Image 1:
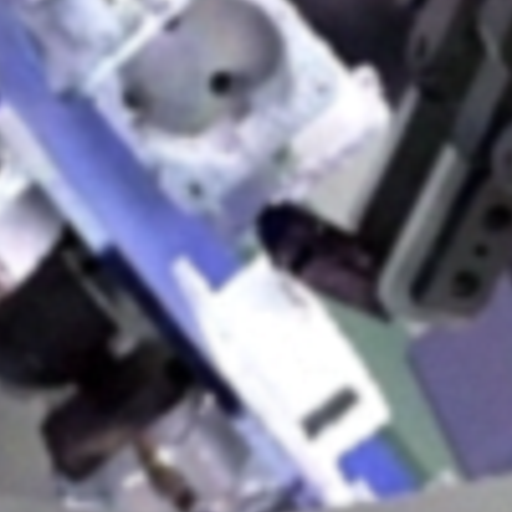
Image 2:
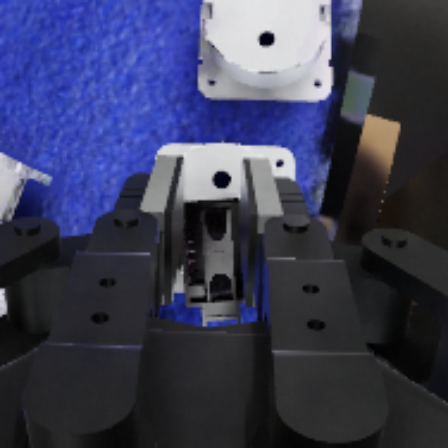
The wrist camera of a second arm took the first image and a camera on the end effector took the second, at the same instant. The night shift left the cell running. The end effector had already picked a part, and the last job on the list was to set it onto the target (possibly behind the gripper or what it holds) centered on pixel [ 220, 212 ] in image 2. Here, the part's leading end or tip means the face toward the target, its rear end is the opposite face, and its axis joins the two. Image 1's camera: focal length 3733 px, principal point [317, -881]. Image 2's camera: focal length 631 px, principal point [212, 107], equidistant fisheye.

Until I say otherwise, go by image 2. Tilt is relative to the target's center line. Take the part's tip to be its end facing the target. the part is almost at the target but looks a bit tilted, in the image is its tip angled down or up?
its tip is angled up.
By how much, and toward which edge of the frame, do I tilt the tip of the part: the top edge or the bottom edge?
19° toward the bottom edge
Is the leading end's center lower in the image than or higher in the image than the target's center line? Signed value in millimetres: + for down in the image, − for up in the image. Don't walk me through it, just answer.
12.6
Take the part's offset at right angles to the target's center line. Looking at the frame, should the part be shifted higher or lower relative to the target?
Higher
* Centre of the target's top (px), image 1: [328, 332]
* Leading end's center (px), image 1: [320, 273]
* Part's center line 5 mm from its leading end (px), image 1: [335, 254]
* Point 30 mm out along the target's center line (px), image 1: [444, 241]
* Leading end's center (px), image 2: [215, 254]
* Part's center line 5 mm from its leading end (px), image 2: [215, 259]
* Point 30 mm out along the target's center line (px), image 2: [214, 195]
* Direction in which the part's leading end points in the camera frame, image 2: [0.01, -0.03, 1.00]
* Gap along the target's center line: 6.3 mm
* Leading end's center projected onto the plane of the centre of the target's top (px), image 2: [216, 255]
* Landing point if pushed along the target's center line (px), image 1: [296, 292]
